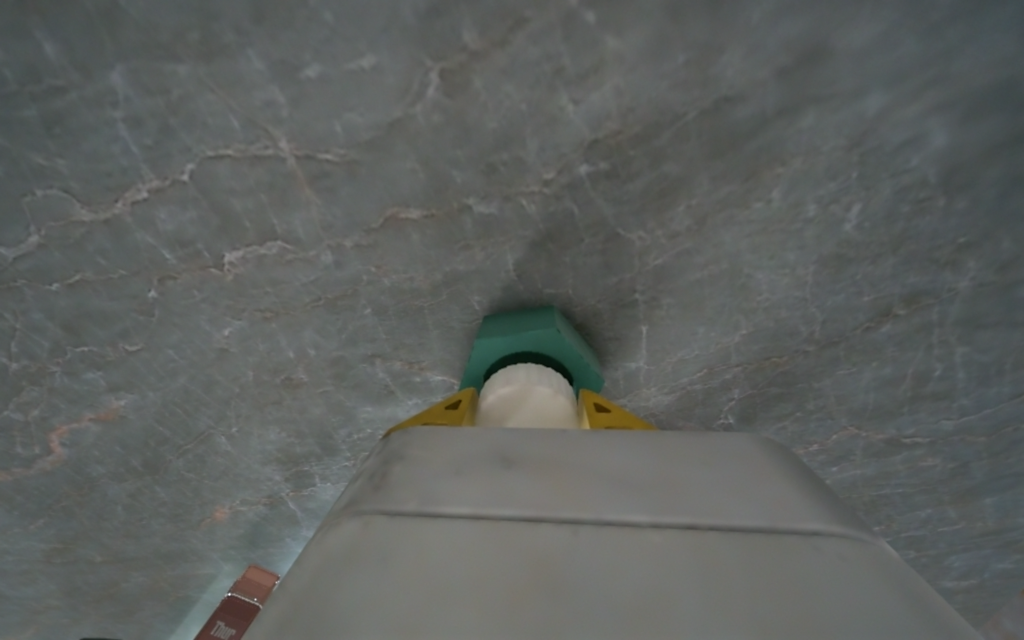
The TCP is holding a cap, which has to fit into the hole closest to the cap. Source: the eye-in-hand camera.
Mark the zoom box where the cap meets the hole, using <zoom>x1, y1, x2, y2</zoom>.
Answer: <zoom>440, 310, 600, 470</zoom>
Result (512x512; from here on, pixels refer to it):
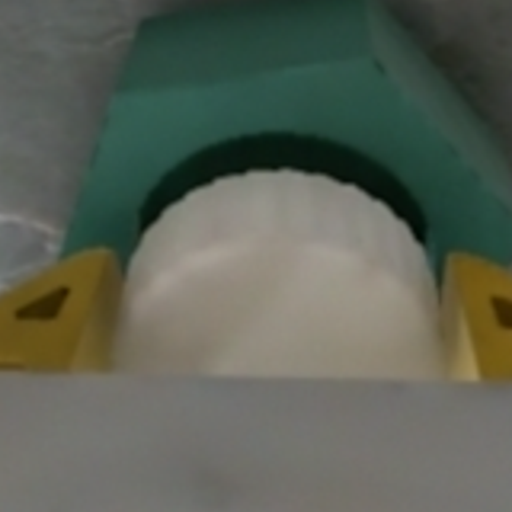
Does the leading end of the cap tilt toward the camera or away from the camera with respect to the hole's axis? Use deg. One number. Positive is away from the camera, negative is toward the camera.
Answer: +3.1
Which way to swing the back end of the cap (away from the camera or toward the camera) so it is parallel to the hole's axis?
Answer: Away
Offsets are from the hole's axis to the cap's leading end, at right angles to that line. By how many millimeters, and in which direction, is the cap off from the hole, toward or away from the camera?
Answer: 1.9 mm away from the camera
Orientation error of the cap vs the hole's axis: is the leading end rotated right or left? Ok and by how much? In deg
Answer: Left, 0.7 degrees
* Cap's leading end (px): (279, 307)
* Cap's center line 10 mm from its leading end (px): (278, 356)
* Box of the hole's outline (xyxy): [129, 132, 433, 381]
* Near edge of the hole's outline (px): (285, 131)
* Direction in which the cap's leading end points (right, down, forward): [0.05, -0.36, 0.93]
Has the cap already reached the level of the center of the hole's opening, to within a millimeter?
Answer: No
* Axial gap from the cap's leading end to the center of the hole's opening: 6.8 mm
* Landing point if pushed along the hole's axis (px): (280, 275)
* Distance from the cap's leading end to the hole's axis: 1.9 mm
